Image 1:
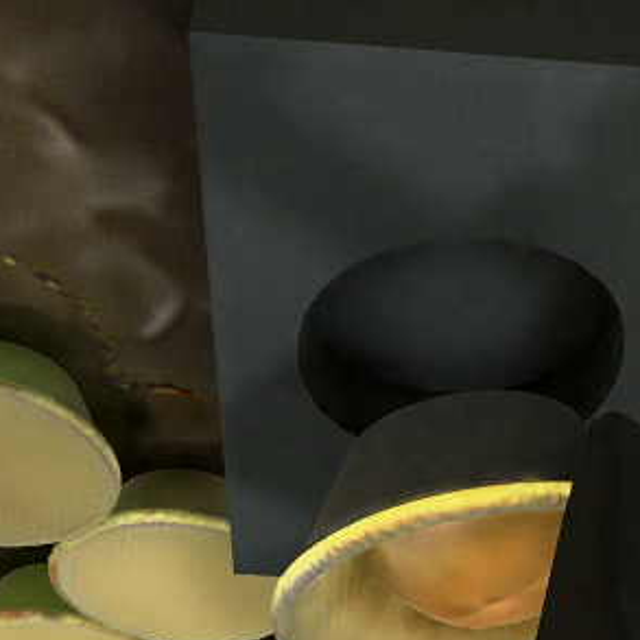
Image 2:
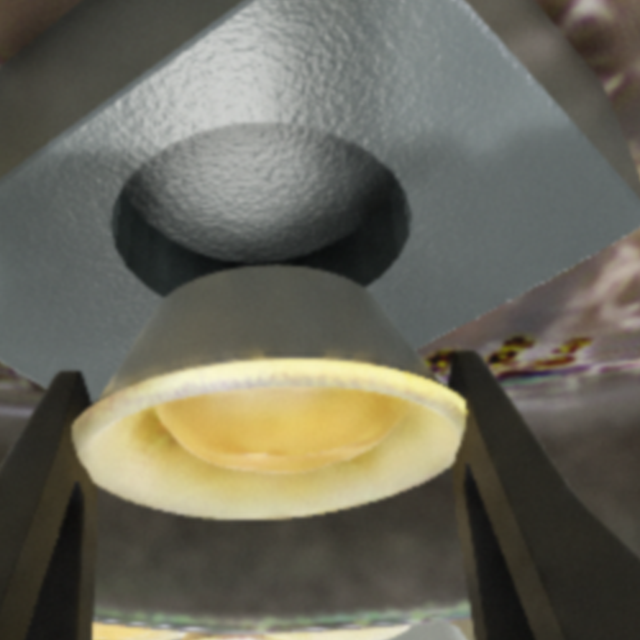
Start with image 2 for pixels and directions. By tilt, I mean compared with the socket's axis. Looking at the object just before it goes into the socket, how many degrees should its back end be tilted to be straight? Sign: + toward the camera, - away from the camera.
+9°
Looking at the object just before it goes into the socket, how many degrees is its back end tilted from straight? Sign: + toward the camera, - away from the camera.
-9°
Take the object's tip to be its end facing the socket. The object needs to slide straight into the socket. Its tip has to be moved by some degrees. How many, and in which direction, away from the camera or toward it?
9 degrees, away from the camera.
